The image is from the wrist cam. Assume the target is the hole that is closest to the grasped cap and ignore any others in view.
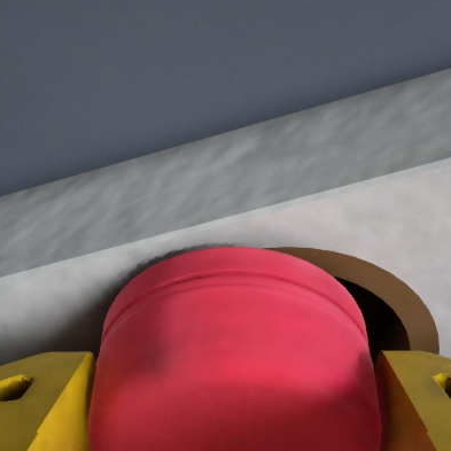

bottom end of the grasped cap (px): x=234, y=342
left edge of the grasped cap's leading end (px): x=104, y=346
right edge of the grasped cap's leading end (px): x=366, y=337
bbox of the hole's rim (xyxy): [149, 270, 410, 443]
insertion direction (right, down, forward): [-0.01, -0.63, 0.78]
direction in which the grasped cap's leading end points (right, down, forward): [0.01, -0.63, 0.78]
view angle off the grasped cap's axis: 48 deg
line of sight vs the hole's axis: 50 deg
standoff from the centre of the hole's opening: 1.4 mm
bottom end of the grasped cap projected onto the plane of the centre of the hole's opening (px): x=234, y=333

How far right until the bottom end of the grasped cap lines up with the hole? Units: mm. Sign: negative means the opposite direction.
5.4

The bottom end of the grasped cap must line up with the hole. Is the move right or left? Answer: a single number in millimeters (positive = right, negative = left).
5.4

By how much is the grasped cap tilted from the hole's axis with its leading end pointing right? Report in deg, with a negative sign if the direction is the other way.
1

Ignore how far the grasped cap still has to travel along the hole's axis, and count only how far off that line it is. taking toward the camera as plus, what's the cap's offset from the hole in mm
+6.1 mm

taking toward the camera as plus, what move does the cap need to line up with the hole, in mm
-6.1 mm
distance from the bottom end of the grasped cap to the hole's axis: 8.1 mm
